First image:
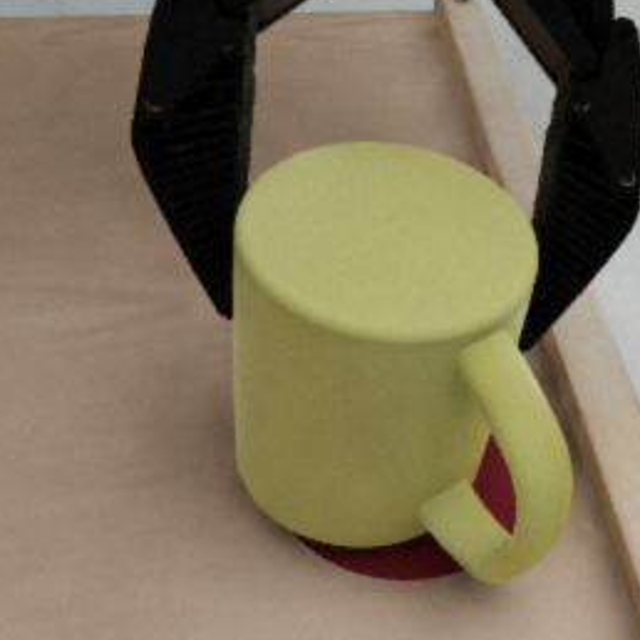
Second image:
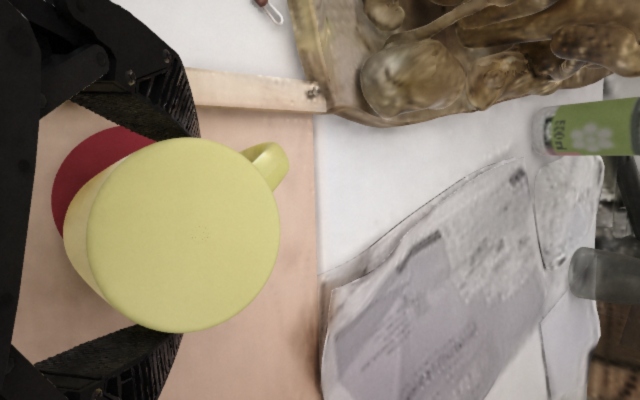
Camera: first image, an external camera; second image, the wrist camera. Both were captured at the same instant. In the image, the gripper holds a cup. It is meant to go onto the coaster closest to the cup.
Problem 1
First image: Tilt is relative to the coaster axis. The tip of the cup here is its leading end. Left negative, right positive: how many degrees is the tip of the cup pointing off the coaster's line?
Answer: -7°
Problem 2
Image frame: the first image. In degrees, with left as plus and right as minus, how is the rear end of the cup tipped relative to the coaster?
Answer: -7°
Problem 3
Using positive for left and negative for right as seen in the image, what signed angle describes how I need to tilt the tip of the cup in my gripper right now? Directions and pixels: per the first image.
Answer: -7°
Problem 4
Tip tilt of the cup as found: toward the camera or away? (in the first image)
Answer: As found, the tip is tilted 2° away from the camera.
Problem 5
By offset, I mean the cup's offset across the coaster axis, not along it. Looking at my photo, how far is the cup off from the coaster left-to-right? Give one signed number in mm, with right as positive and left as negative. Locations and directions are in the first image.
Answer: -16.8 mm
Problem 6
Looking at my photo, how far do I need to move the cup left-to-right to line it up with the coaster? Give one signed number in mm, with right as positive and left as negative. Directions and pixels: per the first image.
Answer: +16.8 mm
